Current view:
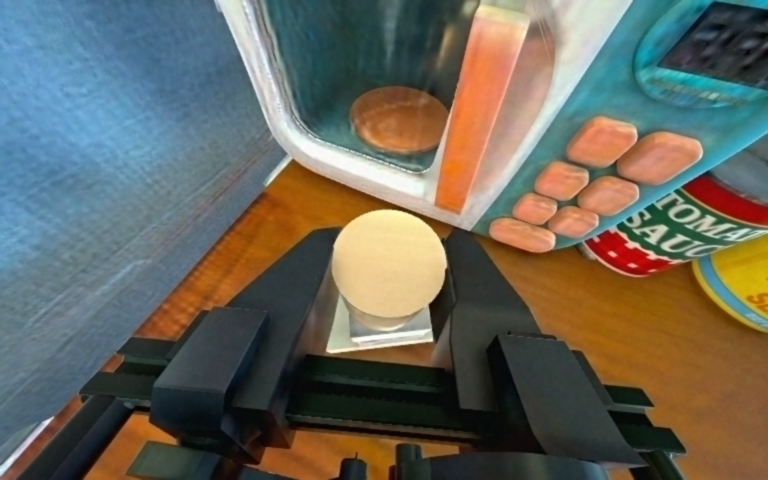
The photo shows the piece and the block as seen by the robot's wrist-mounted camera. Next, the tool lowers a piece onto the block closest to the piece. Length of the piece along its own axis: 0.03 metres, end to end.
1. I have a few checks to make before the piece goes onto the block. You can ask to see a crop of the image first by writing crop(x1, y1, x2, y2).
crop(310, 220, 480, 390)
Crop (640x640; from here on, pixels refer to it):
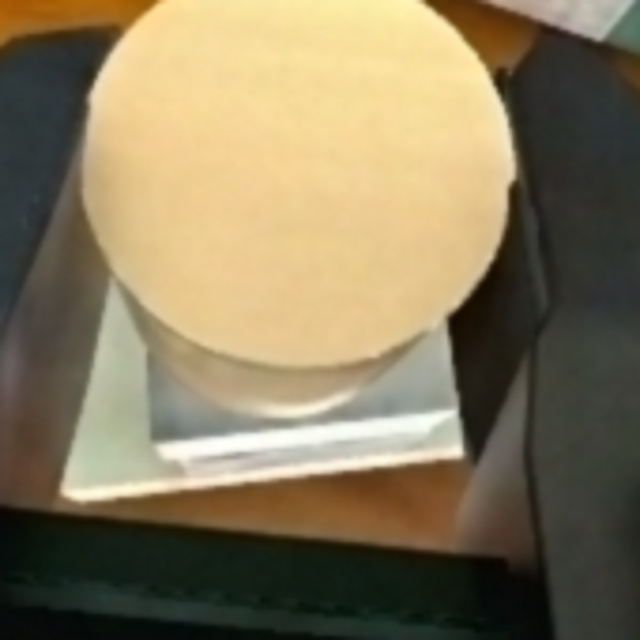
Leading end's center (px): [275, 256]
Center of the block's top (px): [291, 278]
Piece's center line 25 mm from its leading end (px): [294, 167]
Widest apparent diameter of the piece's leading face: 305 px
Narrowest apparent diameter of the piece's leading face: 298 px
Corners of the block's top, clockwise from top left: [137, 159], [410, 137], [464, 411], [148, 446]
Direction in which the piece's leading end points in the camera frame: [-0.06, 0.44, 0.90]
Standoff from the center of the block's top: 7 mm
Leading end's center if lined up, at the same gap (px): [296, 257]
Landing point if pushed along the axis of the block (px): [271, 277]
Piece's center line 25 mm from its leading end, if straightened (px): [293, 153]

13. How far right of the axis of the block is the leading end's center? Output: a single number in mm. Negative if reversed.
-2

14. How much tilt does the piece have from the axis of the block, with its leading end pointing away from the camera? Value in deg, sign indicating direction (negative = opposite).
+2

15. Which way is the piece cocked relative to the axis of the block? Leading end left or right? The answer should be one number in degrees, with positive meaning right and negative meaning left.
-1
